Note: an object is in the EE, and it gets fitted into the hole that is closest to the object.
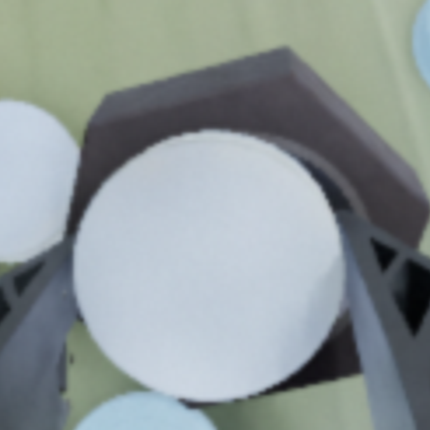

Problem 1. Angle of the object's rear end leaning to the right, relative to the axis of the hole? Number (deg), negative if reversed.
-2
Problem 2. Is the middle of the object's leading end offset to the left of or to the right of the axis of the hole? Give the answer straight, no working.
Left
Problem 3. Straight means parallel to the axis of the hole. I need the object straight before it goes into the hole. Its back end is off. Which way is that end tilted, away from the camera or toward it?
Toward the camera.
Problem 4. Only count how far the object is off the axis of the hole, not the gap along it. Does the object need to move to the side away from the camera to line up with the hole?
Yes
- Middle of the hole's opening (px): (236, 260)
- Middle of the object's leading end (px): (214, 254)
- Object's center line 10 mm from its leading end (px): (207, 272)
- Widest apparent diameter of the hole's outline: 254 px
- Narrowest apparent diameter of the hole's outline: 222 px
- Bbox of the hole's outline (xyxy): [110, 141, 363, 364]
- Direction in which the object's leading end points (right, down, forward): [0.12, 0.04, 0.99]
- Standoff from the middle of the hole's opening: 5.0 mm
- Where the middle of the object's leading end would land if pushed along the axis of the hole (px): (216, 237)
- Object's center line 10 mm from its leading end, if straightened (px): (208, 293)
